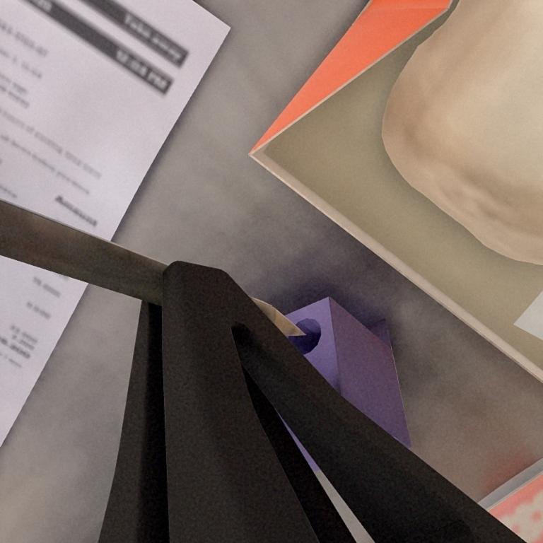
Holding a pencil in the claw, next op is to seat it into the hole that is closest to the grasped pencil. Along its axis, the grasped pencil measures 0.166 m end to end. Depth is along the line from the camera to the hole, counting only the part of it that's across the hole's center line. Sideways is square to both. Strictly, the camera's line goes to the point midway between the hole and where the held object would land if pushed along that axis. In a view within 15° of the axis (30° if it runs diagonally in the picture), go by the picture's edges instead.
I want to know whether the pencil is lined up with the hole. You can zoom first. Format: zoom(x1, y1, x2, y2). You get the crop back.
zoom(280, 290, 380, 390)
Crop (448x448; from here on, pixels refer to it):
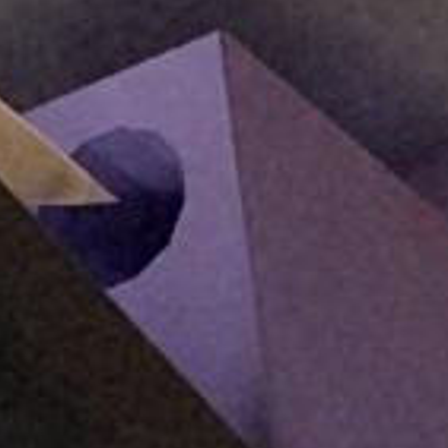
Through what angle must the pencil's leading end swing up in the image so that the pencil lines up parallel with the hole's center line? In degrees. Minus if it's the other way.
-10
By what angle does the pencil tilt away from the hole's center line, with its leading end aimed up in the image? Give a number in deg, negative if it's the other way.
+10
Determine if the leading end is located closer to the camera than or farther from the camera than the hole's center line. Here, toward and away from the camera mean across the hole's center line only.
closer
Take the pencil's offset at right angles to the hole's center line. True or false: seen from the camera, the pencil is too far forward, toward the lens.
True
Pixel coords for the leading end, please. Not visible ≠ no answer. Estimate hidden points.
x=120, y=201
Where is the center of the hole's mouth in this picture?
x=108, y=207
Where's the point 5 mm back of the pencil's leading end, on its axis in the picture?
x=63, y=181
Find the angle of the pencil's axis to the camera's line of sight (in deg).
40
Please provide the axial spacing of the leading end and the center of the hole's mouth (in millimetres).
6
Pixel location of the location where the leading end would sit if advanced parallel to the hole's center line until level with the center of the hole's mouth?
x=178, y=243
